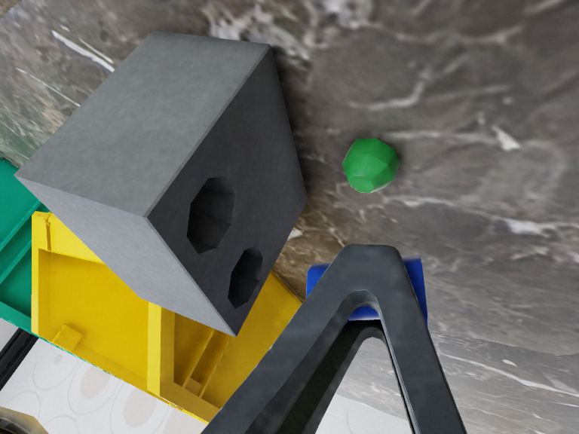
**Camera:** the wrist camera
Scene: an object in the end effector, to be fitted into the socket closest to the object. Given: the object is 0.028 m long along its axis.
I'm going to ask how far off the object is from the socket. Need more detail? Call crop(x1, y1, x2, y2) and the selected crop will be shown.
crop(80, 84, 430, 434)
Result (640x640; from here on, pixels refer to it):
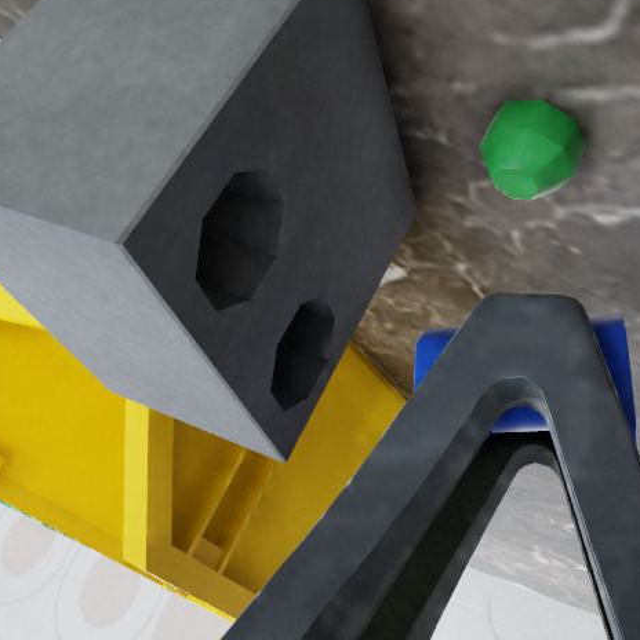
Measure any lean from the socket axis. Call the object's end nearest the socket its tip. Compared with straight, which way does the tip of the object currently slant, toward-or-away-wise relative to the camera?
Toward the camera
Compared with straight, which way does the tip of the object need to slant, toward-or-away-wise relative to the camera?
Away from the camera
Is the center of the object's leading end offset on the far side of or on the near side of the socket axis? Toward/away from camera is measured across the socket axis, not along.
near side
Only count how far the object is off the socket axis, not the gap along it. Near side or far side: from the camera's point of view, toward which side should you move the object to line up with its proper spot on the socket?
Far side
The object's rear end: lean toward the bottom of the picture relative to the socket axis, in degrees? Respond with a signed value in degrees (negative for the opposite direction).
-22
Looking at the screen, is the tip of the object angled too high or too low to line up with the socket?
Too low
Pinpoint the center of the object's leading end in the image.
(427, 393)
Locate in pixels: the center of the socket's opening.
(304, 352)
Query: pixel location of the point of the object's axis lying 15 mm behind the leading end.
(533, 387)
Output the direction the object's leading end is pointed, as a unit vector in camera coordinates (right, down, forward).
[-0.96, 0.10, 0.25]
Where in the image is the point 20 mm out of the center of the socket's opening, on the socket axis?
(418, 392)
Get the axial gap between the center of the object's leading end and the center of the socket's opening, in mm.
23.0
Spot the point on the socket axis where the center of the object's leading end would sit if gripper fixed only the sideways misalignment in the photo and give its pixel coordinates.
(436, 398)
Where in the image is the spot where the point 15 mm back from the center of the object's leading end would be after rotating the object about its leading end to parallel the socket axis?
(527, 427)
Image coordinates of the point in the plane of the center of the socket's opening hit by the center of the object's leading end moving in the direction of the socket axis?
(291, 345)
